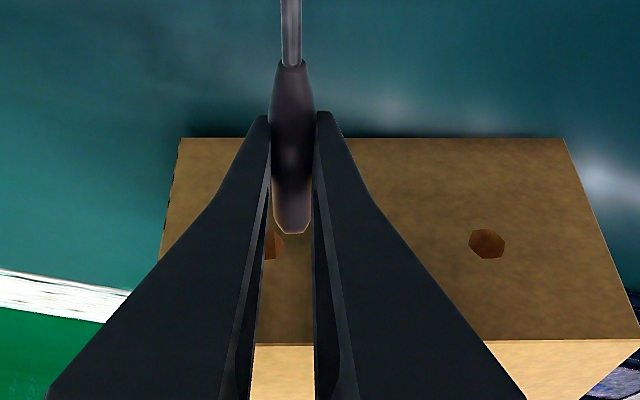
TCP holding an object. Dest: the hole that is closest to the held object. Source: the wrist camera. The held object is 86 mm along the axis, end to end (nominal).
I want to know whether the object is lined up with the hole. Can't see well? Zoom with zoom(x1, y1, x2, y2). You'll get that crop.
zoom(200, 110, 360, 270)
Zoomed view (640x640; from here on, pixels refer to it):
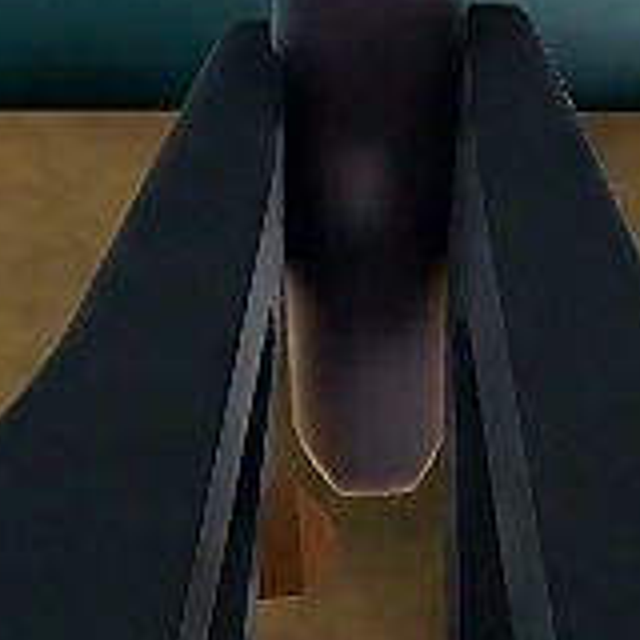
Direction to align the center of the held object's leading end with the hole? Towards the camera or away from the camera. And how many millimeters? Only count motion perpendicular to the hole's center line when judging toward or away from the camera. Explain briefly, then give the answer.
Leading end at (372, 452), hole at (260, 539)
Gap along the axis ≈ 11.0 mm
Pushed straight in, it lands at (374, 542)
Its miss has a component of 11.0 px towards the camera
Scale that way ≈ 11.88 px/mm
Offset = 11.0 / 11.88 = 0.9 mm
Final answer: 0.9 mm away
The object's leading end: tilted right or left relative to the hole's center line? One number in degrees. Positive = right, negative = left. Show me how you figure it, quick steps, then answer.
Leading end at (372, 452)
30 mm back along its center line: (370, 141)
If it were straight, that would be at (366, 139)
The difference has a component of 4.5 px right
At about 17.88 px/mm, that's 4.5 / 17.88 = 0.3 mm
Its back end leans asin(0.3 / 30) = 1° that way, so its leading end points left
Final answer: -1
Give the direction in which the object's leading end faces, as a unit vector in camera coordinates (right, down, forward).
[-0.03, 0.61, 0.79]
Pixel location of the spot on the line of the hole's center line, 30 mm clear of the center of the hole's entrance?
(233, 262)
